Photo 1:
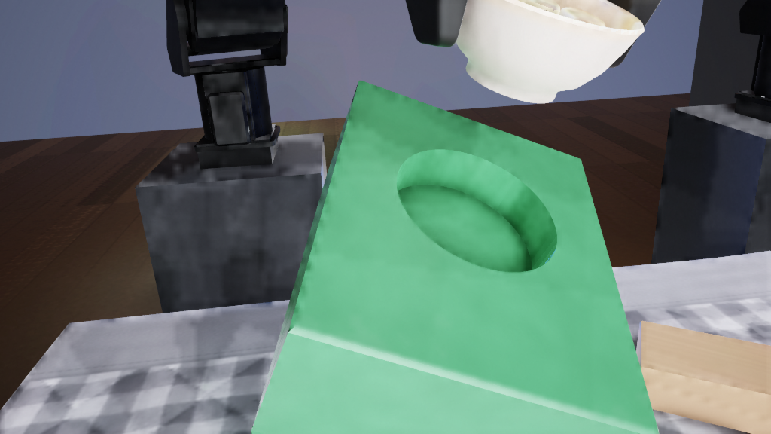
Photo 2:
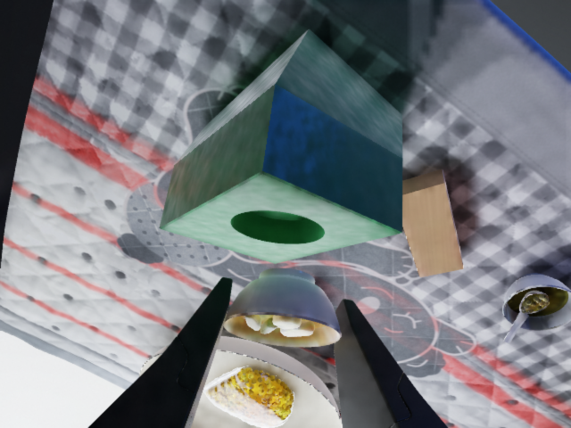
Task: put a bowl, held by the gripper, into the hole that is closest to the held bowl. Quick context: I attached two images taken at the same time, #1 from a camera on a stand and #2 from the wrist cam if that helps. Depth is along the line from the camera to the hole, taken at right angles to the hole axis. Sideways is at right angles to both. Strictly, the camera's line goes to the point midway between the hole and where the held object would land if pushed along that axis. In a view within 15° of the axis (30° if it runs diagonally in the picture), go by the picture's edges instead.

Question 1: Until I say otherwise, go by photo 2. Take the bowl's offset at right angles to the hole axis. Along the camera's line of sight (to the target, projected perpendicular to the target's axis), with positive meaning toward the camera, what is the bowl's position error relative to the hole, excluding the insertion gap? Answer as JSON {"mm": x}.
{"mm": 14.2}

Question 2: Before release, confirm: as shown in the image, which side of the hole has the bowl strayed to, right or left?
Right

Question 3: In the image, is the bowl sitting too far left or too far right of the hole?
Right

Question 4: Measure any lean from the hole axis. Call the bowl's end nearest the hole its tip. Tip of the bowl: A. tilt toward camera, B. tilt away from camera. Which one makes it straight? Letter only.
A

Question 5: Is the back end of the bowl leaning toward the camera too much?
Yes
